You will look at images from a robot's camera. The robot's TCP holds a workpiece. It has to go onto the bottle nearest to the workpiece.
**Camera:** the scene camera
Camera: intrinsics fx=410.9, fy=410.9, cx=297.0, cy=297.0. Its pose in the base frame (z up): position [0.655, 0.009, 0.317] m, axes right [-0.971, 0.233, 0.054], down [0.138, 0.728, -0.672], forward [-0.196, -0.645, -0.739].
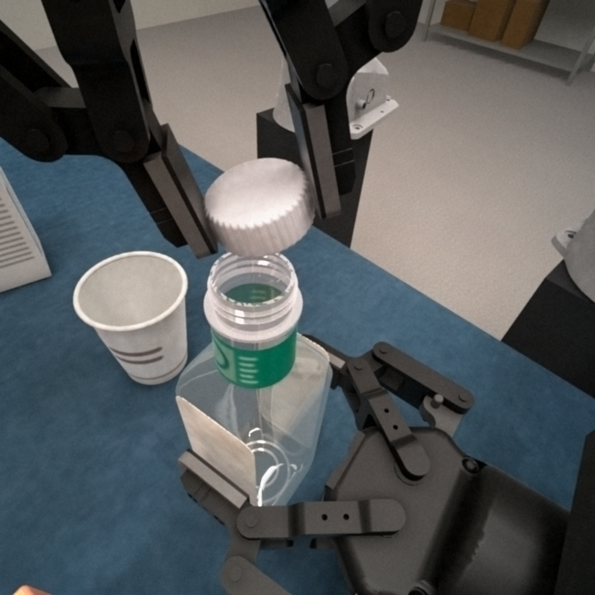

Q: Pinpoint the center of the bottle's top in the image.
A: (252, 274)
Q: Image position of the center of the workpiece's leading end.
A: (264, 220)
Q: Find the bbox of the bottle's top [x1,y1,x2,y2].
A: [209, 246, 295, 306]
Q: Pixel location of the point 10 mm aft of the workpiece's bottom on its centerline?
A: (256, 198)
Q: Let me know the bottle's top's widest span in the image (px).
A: 85 px
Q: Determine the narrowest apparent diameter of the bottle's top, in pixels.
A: 60 px
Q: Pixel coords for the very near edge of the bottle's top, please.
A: (252, 306)
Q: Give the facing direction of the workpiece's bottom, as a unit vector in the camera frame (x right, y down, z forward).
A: [0.20, 0.60, 0.78]
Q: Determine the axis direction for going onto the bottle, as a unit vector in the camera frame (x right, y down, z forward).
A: [-0.05, 0.67, 0.74]
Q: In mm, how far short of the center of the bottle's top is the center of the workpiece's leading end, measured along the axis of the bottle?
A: 13.1 mm
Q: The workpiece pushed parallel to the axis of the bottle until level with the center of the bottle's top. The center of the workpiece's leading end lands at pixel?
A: (264, 248)
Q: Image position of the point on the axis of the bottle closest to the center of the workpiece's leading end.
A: (251, 246)
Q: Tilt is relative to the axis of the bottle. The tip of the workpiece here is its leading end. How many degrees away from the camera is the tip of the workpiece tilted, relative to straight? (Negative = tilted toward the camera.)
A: 4°
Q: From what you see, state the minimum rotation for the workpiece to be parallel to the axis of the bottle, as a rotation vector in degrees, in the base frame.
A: [1, -15, 0]
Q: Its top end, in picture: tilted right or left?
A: left
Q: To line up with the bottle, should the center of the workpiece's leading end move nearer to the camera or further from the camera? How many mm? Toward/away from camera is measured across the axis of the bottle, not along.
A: nearer, 14.1 mm
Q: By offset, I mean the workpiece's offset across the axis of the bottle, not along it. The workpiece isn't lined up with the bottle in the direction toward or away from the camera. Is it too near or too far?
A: Too far
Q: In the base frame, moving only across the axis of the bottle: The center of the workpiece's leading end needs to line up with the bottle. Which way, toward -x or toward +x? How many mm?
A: +x, 6.8 mm
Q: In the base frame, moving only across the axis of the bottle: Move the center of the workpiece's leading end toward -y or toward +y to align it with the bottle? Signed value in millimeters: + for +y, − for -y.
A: 13.2
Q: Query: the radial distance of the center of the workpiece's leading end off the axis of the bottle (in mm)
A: 14.8 mm
